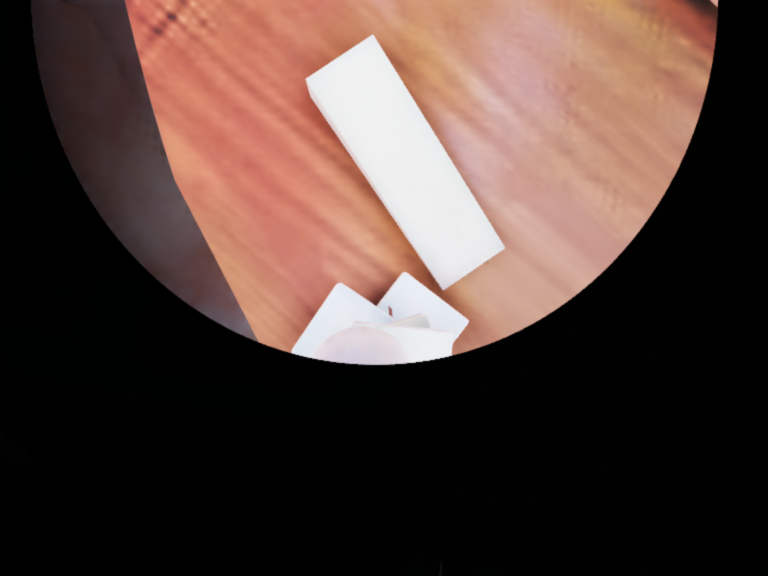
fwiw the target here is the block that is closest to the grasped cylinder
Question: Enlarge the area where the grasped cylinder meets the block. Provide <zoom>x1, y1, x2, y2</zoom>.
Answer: <zoom>250, 260, 550, 560</zoom>
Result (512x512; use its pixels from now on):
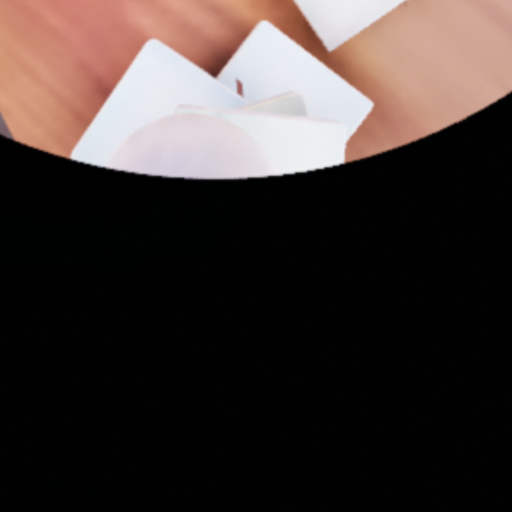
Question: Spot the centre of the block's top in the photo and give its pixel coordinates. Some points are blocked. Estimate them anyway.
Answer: (252, 204)
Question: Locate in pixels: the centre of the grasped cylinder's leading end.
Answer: (190, 204)
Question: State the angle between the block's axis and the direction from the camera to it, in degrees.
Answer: 8°
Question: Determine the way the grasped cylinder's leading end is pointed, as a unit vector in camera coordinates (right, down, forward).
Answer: [-0.03, -0.04, 1.00]
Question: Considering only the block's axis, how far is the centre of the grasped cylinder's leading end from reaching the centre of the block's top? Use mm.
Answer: Unclear when looking along the axis: roughly 0 to 9 mm. A look from the side would settle it.
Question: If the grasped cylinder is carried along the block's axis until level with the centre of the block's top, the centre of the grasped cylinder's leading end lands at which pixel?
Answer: (190, 202)
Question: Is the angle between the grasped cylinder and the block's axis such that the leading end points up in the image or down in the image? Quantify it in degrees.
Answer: up, 3°
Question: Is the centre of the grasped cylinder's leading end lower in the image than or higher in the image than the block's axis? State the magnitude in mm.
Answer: higher, 0.3 mm
